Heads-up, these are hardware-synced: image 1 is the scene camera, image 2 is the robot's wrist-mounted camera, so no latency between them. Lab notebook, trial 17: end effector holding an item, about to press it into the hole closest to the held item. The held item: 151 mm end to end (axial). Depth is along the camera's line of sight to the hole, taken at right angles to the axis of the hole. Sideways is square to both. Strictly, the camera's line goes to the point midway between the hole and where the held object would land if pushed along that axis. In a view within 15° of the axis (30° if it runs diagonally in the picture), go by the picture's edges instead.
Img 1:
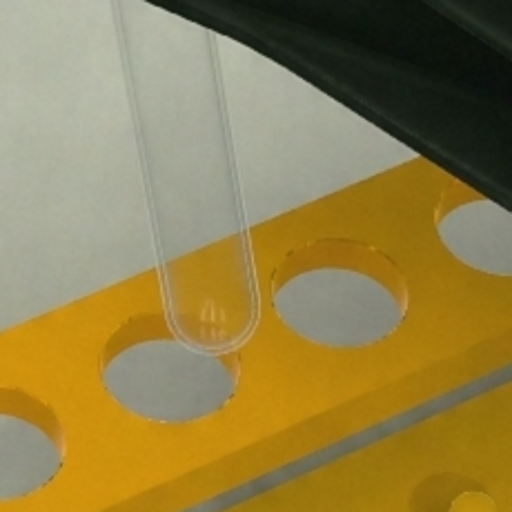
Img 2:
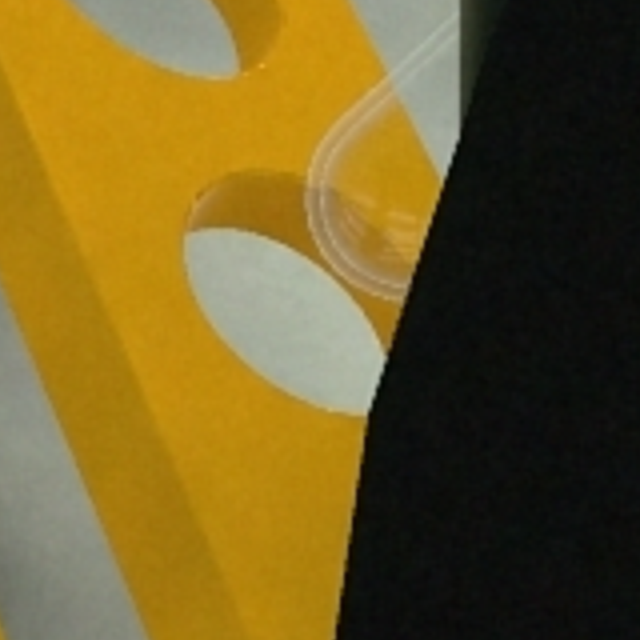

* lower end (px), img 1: [219, 344]
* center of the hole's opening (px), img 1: [170, 365]
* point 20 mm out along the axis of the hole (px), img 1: [178, 284]
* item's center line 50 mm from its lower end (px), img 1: [175, 86]
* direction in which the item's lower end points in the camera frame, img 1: [0.11, 0.79, 0.60]
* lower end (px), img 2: [339, 261]
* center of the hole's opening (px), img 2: [315, 289]
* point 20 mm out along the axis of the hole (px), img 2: [458, 128]
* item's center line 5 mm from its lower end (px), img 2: [387, 218]
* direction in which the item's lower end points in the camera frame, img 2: [-0.72, 0.63, 0.28]
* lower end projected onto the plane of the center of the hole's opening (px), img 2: [270, 339]
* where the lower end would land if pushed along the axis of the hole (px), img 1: [214, 383]
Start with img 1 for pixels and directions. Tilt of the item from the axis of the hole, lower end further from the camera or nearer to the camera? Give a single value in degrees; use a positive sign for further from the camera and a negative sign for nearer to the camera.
-11
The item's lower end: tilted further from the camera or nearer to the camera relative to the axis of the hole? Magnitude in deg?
nearer, 11°
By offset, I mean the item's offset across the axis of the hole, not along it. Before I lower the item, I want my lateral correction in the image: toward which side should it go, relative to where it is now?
The left.
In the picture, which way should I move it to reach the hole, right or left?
left
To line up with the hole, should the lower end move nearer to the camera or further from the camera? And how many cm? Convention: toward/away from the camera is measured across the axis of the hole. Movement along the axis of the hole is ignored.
further, 0.27 cm
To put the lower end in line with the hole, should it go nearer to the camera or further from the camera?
further
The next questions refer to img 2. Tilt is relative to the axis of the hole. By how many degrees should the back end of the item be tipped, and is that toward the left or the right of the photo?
6°, toward the left.
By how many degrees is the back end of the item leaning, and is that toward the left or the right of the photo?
6°, toward the right.
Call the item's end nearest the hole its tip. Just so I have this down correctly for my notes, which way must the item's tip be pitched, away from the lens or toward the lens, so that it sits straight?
Away
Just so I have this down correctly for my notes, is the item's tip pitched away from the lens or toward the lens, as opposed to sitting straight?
Toward
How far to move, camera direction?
7.8 mm away from the camera.
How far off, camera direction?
7.8 mm too close to the camera.
